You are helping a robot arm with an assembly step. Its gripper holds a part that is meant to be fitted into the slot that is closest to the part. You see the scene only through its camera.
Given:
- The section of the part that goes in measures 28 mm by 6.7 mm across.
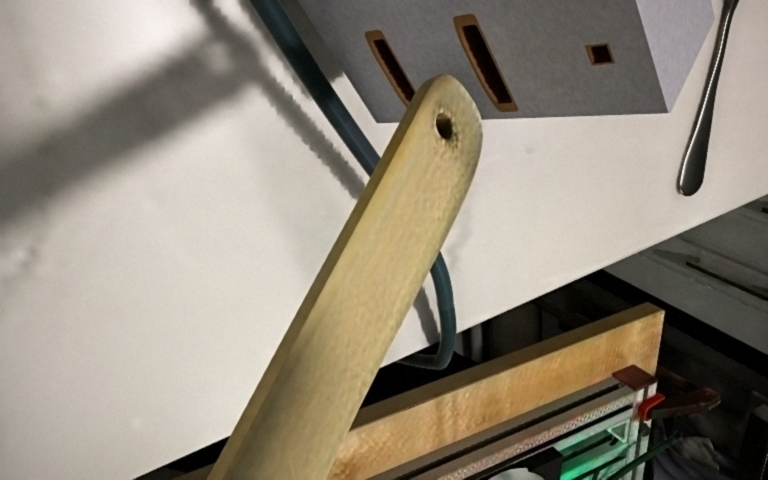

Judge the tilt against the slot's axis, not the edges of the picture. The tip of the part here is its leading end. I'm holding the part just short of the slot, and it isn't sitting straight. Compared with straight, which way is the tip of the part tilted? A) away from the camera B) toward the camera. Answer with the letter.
A
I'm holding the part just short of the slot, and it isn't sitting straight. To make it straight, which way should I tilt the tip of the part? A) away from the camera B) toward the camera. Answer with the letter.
B
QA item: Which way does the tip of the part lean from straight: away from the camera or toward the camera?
The tip leans 8.9° away from the camera.
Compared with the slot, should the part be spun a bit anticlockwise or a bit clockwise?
clockwise
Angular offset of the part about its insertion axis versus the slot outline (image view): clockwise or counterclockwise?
counterclockwise
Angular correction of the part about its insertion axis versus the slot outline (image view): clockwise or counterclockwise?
clockwise
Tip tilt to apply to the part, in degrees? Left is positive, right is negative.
-5.7°
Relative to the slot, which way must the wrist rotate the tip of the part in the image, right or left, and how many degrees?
Right, 5.7 degrees
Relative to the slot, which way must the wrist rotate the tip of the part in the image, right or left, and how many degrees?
Right, 5.7 degrees
